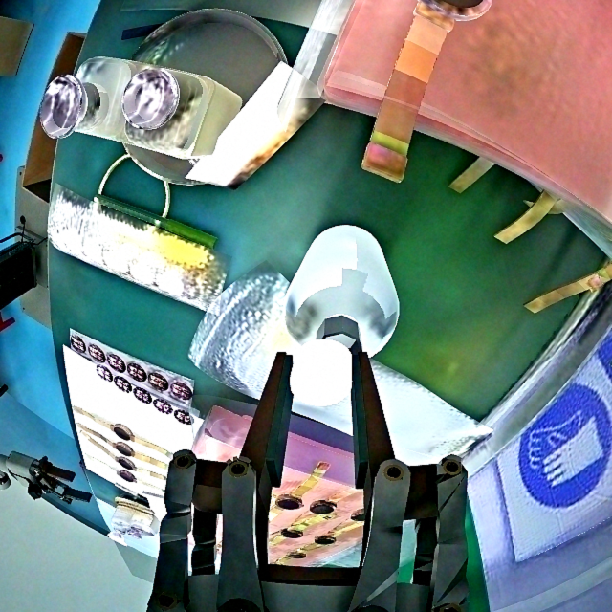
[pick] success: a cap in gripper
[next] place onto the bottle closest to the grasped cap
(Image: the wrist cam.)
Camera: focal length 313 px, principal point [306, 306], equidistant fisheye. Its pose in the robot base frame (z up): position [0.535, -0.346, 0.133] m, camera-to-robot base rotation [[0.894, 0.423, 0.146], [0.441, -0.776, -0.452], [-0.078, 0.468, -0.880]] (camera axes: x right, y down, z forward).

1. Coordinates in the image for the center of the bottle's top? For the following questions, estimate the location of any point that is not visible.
[339, 351]
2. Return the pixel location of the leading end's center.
[323, 360]
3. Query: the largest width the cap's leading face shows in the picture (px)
58 px
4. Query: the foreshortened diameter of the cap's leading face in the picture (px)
41 px
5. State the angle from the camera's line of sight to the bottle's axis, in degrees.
36 deg
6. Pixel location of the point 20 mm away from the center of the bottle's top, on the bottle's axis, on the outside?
[340, 378]
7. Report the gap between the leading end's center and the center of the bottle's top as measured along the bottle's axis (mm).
2.7 mm
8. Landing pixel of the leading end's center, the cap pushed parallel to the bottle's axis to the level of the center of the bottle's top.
[323, 357]
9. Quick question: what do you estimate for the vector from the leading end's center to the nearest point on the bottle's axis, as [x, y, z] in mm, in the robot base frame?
[4.8, 7.1, 0.0]
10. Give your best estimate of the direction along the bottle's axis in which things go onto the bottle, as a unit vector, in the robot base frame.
[0.00, 0.00, -1.00]
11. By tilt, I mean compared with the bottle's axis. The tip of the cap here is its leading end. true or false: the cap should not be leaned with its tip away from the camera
false
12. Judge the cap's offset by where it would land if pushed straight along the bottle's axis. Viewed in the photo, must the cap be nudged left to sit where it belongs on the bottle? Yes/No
No
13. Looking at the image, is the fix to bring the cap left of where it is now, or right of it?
The fix is to bring it right.
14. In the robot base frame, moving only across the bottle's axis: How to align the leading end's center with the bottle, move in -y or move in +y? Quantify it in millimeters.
+y, 7.1 mm
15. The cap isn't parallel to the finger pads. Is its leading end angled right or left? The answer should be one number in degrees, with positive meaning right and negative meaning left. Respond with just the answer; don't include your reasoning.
1
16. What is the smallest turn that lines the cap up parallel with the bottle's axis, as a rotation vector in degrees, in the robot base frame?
[-6, -3, 0]
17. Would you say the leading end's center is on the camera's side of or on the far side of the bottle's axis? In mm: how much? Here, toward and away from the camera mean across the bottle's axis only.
Far side, 4.0 mm
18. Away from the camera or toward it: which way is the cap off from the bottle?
away
